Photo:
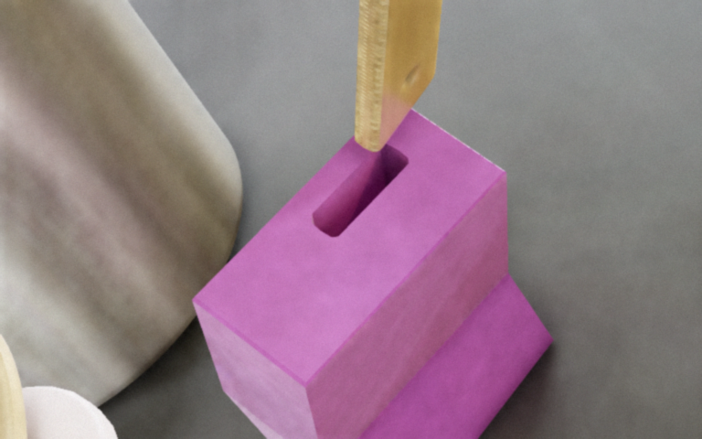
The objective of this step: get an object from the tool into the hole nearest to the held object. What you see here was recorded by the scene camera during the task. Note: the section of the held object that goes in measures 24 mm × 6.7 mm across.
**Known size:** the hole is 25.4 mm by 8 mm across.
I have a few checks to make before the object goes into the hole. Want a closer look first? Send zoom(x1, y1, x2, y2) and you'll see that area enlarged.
zoom(190, 0, 550, 360)
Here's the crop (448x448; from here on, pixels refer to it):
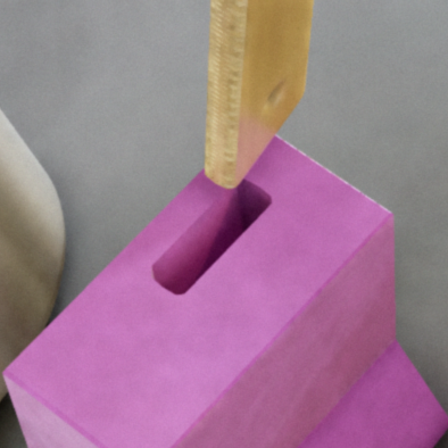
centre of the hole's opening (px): (210, 235)
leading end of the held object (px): (254, 135)
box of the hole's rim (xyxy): [144, 174, 276, 299]
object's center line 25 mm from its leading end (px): (260, 76)
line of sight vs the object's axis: 22.5 degrees
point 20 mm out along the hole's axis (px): (201, 173)
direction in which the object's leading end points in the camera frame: [-0.01, 0.32, 0.95]
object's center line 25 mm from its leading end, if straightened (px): (245, 51)
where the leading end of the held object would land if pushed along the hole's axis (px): (256, 153)
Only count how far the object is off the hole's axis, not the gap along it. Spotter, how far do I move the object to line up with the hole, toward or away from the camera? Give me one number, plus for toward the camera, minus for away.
+15.4 mm
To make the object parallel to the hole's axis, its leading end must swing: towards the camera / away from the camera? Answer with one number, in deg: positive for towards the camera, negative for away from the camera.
11.6
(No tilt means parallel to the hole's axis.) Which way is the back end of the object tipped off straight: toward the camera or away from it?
The back end is tipped toward the camera.
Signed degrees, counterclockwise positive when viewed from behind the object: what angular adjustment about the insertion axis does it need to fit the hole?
-6.6
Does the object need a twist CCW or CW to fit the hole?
It needs a 6.6° twist CW.
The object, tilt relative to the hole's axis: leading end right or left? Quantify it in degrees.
4.3 degrees left
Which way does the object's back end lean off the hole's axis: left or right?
right
